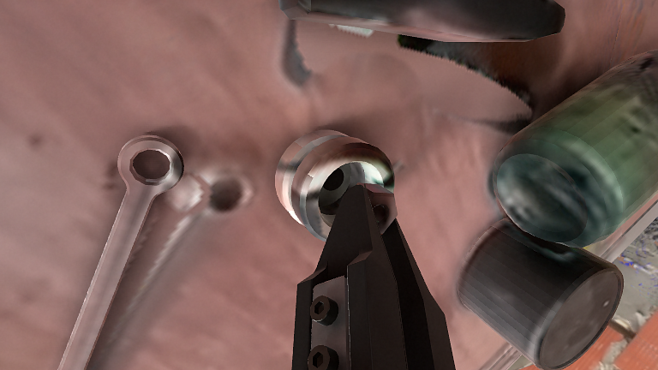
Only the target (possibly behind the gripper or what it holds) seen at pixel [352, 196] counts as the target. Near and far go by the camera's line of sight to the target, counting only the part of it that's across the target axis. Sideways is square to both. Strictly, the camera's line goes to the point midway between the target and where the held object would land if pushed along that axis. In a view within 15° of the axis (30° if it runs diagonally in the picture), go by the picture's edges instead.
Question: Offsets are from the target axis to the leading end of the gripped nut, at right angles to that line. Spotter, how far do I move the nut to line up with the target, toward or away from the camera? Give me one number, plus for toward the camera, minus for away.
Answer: -1.9 mm
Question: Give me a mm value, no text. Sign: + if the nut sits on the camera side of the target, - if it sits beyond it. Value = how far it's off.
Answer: 1.9
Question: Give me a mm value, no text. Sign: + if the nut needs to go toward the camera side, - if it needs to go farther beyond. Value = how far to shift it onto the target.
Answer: -1.9
